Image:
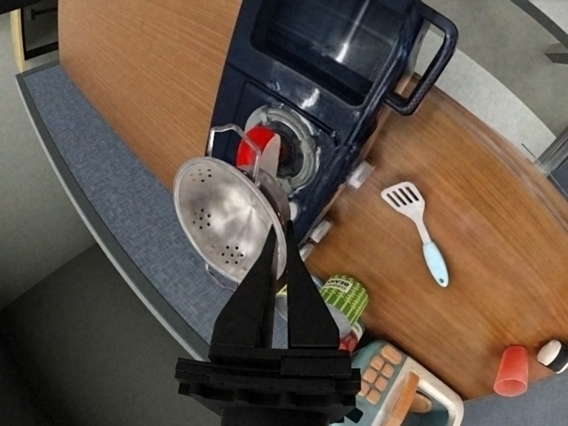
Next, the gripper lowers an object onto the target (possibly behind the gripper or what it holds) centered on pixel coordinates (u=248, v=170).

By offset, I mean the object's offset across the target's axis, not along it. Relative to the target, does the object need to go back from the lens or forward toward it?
Back from the lens, 16.0 mm.

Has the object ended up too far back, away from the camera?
No

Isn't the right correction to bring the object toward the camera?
No

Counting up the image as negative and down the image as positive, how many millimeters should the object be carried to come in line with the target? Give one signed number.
-25.2 mm

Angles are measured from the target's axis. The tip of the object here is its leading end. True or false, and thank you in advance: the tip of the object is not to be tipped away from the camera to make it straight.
True
